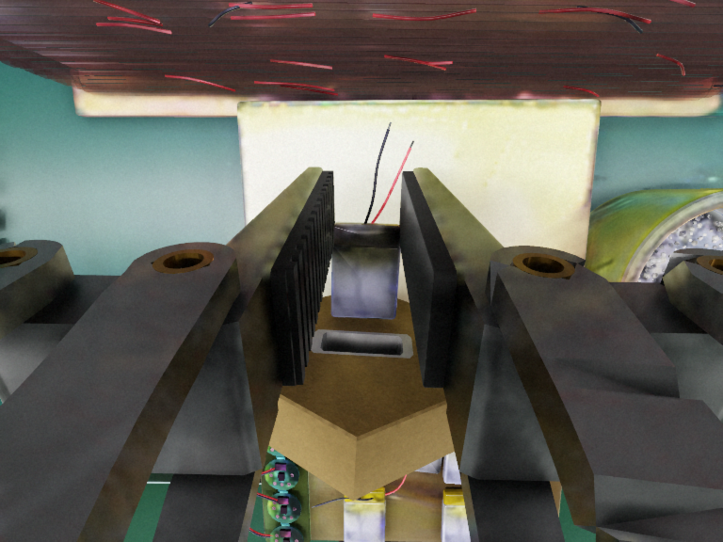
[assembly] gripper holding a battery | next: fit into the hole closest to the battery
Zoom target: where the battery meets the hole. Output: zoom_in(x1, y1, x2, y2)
zoom_in(160, 70, 500, 410)
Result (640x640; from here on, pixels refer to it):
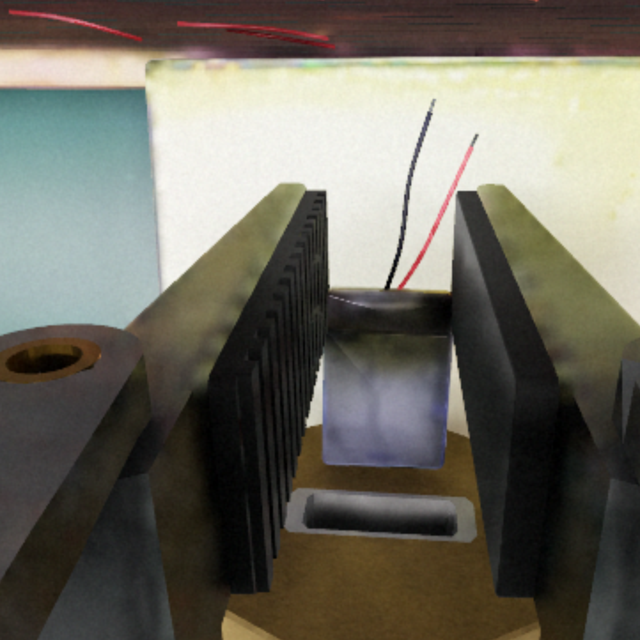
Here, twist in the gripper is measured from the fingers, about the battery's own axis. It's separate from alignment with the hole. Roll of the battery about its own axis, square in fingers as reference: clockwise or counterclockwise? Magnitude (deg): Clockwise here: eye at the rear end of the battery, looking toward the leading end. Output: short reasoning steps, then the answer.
Across its leading end, its midline runs from [322, 459] to [443, 464]
Square in the fingers, that would run from [322, 459] to [443, 464]
So it's rolled about 0°
So: 0°
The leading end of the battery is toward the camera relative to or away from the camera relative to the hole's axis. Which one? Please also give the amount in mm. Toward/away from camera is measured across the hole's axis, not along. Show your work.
Leading end at [383, 462], hole at [380, 514]
Gap along the axis ≈ 1.7 mm
Pushed straight in, it lands at [382, 470]
Its miss has a component of 43.1 px away from the camera
Scale that way ≈ 3.76 px/mm
Offset = 43.1 / 3.76 = 11.5 mm
So: 11.5 mm away
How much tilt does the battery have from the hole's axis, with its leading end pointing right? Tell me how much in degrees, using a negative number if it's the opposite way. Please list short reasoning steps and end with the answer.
Leading end at [383, 462]
50 mm back along its center line: [396, 145]
If it were straight, that would be at [399, 152]
The difference has a component of 3.3 px left
At about 7.23 px/mm, that's 3.3 / 7.23 = 0.5 mm
Its rear end leans asin(0.5 / 50) = 1° that way, so its leading end points right
So: 1
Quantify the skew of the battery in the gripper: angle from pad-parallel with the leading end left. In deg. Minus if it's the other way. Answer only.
2
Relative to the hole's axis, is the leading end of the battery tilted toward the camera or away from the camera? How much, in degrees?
9° toward
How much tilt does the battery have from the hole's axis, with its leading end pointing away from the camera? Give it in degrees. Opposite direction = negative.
-9
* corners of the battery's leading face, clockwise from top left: [324, 452], [442, 457], [444, 471], [321, 466]
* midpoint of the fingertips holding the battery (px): [390, 259]
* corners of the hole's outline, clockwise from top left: [308, 492], [455, 500], [458, 537], [300, 528]
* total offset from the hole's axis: 11.5 mm
